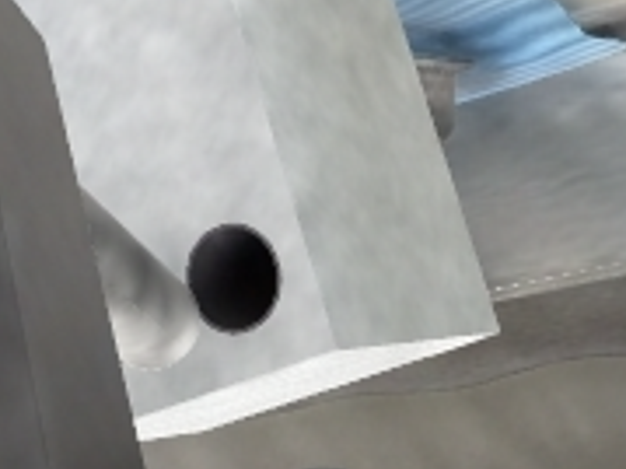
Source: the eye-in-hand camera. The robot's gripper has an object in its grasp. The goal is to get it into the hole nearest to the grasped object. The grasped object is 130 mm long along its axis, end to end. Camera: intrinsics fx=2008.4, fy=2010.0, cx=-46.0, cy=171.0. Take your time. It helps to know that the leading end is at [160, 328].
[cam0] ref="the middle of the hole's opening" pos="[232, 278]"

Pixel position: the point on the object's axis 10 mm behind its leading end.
[119, 294]
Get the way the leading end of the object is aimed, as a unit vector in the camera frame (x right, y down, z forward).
[0.48, 0.40, 0.78]
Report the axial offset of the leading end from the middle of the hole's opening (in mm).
18.6 mm
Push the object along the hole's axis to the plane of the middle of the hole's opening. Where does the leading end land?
[262, 319]
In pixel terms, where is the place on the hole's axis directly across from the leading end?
[130, 284]
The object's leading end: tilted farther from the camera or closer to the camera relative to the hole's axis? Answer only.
farther
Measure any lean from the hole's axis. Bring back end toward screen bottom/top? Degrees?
Toward screen bottom, 22°
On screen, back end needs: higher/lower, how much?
Lower, 22°
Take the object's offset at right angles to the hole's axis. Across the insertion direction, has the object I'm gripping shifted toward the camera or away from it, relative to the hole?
It has shifted toward the camera.
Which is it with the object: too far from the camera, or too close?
Too close to the camera, 3.4 mm.
